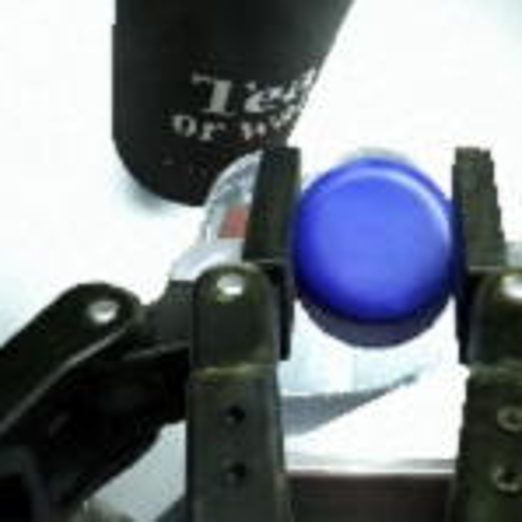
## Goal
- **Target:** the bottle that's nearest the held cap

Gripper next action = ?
Tilt the held cap's tail end 14° right, pivoting on its leading end. Shift the held cap 3.4 mm right and 15.3 mm up in the image. Then push it straight on.
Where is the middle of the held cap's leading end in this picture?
(373, 268)
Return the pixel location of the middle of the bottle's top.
(382, 203)
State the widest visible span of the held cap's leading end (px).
163 px
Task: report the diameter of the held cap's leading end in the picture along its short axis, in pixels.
157 px
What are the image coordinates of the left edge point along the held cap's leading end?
(292, 269)
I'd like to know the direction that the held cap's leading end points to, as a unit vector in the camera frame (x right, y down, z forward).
[0.04, 0.36, 0.93]
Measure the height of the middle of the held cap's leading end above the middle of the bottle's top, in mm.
5.9 mm
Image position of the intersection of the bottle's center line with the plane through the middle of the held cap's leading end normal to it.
(389, 194)
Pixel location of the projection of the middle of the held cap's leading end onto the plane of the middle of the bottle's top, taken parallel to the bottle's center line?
(366, 276)
